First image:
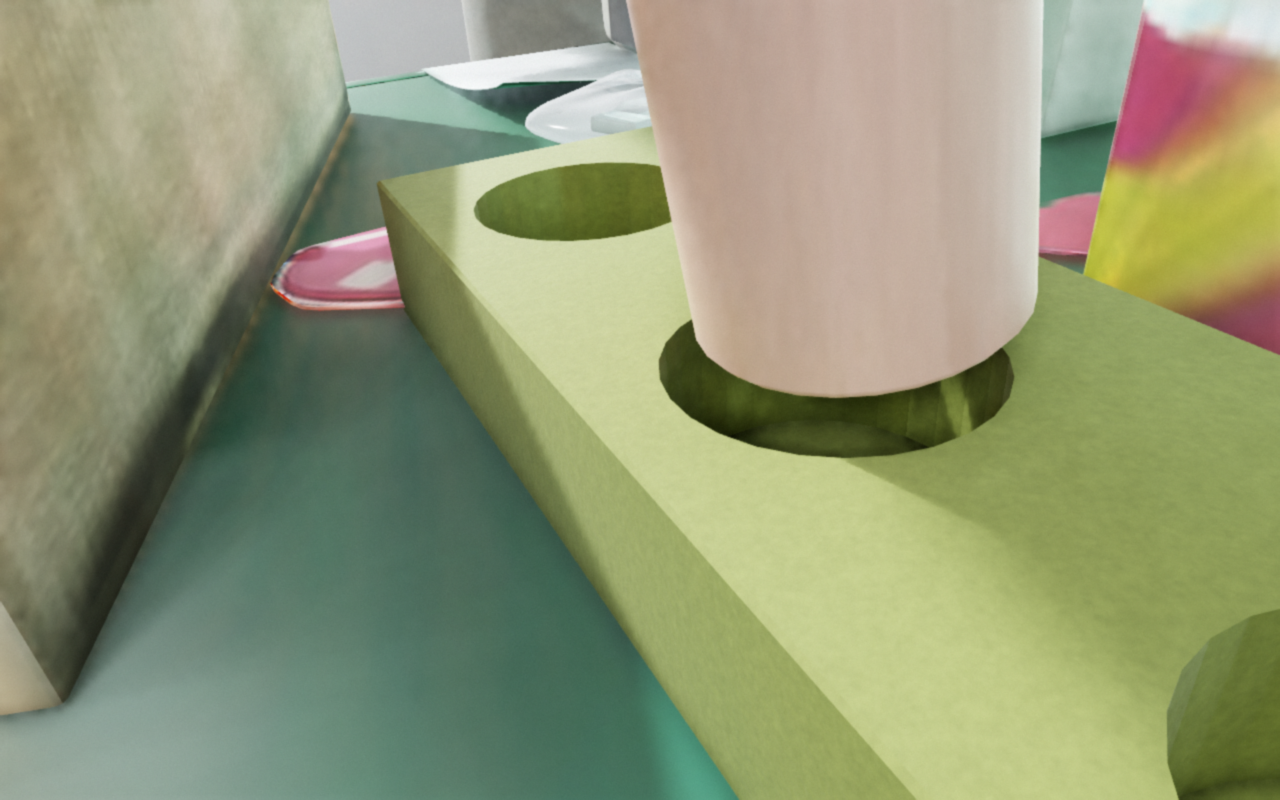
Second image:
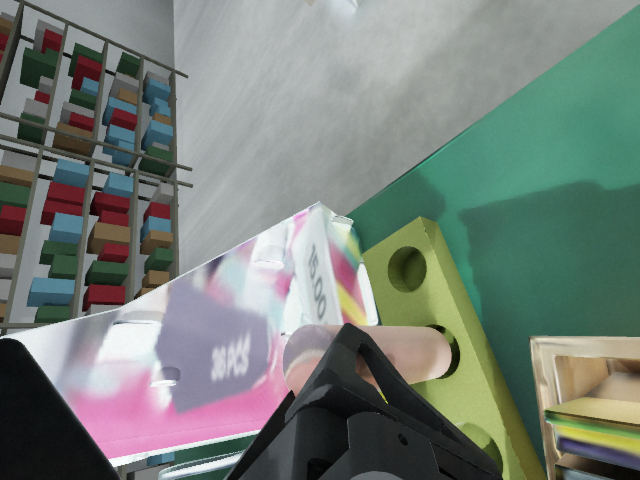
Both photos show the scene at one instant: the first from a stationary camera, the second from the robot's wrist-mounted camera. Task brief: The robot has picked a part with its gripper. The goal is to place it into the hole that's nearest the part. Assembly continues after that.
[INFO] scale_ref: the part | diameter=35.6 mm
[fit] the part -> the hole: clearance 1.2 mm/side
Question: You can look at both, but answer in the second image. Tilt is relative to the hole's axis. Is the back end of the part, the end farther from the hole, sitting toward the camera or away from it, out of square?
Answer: Toward the camera
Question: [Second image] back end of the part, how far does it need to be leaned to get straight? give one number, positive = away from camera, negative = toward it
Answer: +8.6°
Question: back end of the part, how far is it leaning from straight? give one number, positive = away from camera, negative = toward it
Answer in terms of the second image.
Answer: -8.6°
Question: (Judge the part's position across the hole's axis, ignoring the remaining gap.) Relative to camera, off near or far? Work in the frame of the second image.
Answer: Far
